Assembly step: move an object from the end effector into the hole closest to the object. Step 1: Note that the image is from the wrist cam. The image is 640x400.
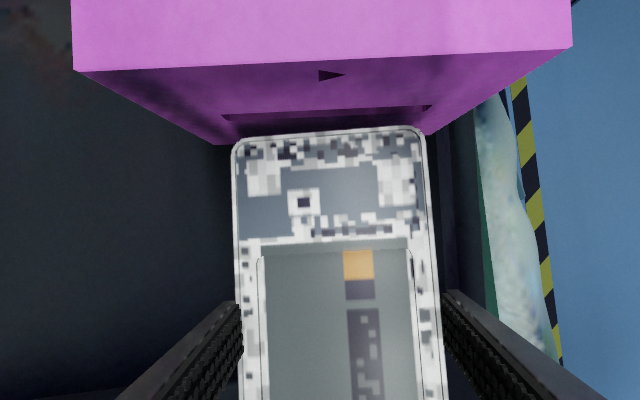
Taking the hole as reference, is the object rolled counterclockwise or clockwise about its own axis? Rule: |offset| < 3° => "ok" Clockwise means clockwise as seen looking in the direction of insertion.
counterclockwise
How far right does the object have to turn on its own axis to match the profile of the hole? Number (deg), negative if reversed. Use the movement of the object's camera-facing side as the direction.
4
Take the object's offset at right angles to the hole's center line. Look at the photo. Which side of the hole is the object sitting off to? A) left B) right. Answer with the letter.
A
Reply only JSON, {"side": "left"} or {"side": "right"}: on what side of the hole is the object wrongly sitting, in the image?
{"side": "left"}
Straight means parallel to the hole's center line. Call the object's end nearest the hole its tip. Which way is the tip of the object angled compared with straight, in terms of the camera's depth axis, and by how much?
Away from the camera, 5°
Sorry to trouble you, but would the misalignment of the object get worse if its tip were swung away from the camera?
Yes
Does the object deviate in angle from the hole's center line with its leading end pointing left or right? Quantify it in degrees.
1° left
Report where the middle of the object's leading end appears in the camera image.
(325, 132)
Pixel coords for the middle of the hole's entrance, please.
(326, 113)
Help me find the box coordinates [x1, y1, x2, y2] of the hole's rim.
[219, 104, 433, 121]
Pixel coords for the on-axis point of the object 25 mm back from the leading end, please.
(329, 192)
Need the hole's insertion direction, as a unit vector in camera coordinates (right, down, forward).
[-0.05, -1.00, 0.01]
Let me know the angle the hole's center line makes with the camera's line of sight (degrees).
76
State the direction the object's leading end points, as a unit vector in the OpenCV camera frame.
[-0.06, -0.99, 0.09]
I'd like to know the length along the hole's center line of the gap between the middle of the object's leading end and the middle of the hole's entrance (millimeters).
7
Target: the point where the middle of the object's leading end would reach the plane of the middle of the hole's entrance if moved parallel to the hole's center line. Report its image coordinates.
(324, 115)
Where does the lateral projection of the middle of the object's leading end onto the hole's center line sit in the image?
(326, 130)
